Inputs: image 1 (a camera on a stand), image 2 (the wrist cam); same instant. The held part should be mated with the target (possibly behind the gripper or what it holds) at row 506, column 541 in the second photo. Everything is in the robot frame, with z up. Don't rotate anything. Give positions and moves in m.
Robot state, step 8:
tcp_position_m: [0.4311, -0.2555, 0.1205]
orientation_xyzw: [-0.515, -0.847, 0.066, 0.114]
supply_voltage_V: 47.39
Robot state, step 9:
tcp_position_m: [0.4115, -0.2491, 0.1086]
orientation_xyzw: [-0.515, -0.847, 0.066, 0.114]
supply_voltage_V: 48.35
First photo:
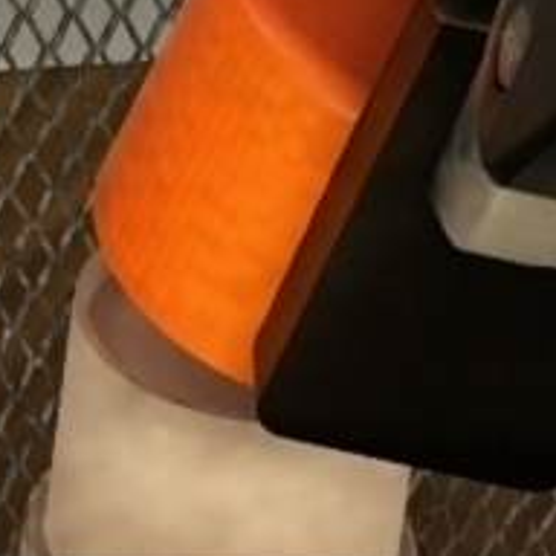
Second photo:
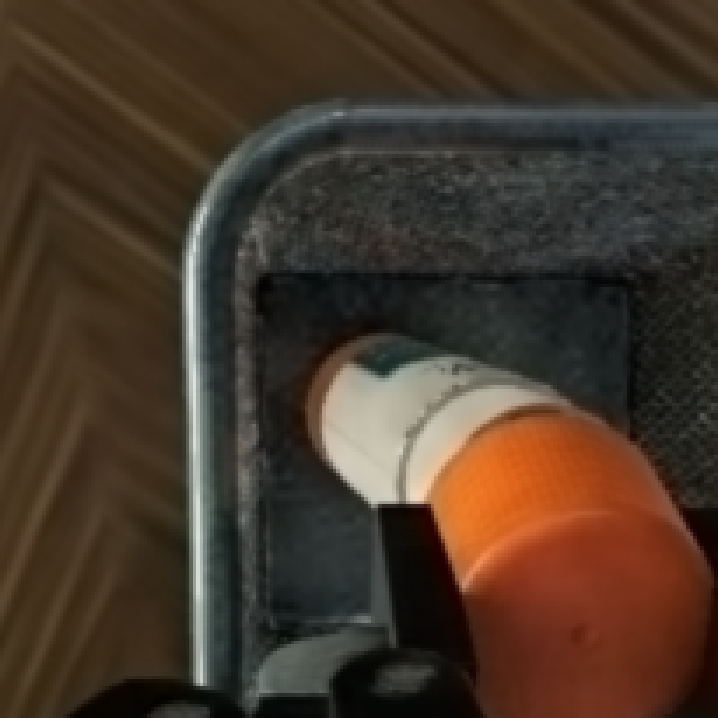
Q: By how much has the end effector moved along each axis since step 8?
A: [-0.0196, 0.0064, -0.0119]

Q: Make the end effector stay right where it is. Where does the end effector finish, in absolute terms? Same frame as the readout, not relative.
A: [0.4115, -0.2491, 0.1086]
